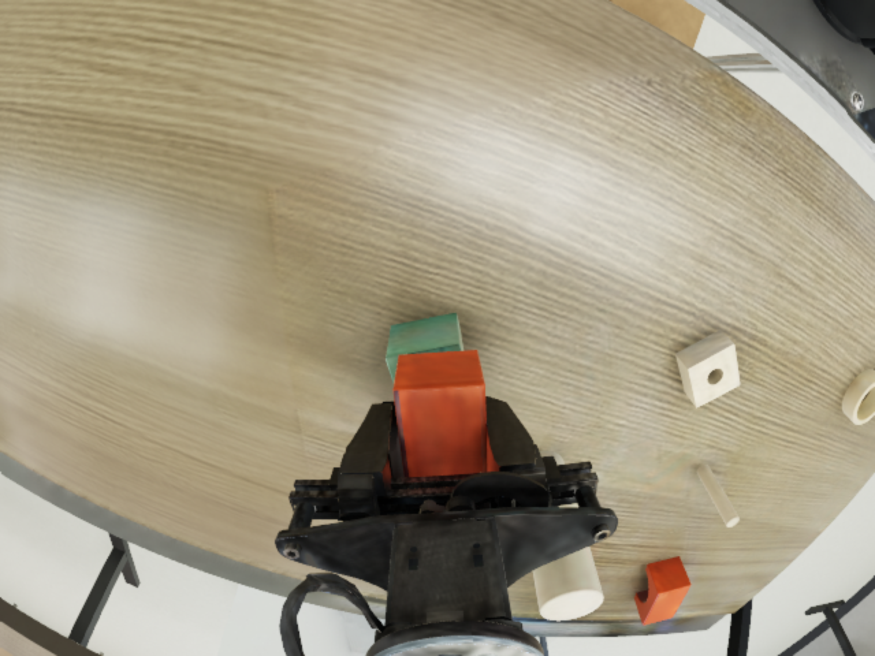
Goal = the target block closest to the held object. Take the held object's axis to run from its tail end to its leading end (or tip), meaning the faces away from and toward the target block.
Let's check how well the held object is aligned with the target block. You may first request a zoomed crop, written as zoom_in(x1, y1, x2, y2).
zoom_in(340, 250, 580, 490)
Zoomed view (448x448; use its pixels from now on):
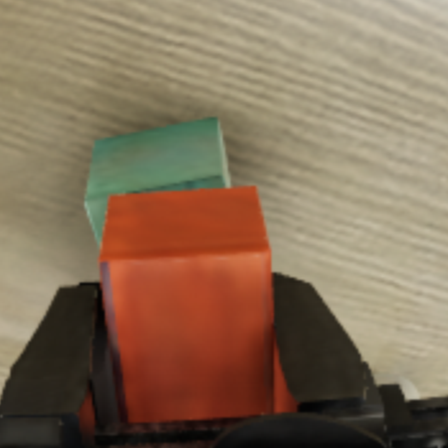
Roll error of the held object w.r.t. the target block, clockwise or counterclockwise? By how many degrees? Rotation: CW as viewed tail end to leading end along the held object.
clockwise, 8.6°
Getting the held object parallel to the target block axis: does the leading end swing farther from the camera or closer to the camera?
closer
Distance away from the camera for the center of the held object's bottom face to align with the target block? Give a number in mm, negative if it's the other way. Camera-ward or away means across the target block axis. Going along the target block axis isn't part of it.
0.3
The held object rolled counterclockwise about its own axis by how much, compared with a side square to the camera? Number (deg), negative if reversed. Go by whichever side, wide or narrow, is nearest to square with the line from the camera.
2.1
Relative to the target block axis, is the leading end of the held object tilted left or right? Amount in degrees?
left, 0.2°
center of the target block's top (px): [183, 298]
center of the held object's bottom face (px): [192, 313]
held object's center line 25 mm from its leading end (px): [194, 376]
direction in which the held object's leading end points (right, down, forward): [-0.01, -0.32, 0.95]
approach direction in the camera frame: [-0.01, -0.46, 0.89]
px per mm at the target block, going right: 4.4
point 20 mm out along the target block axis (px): [184, 356]
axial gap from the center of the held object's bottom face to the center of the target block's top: 6.2 mm
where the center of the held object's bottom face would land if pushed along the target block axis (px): [191, 296]
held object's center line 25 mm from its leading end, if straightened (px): [194, 391]
